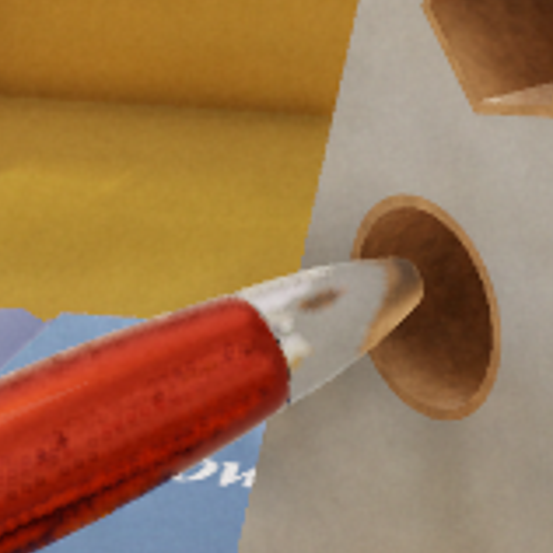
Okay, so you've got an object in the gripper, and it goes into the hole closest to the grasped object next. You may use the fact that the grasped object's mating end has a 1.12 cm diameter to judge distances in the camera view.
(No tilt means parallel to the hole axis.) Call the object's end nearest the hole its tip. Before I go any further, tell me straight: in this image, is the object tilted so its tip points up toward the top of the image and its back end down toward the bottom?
Yes
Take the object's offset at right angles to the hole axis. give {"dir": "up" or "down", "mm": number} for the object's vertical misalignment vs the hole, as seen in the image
{"dir": "up", "mm": 2.6}
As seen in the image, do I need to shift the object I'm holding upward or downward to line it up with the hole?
downward
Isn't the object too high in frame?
Yes
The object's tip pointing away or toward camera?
toward
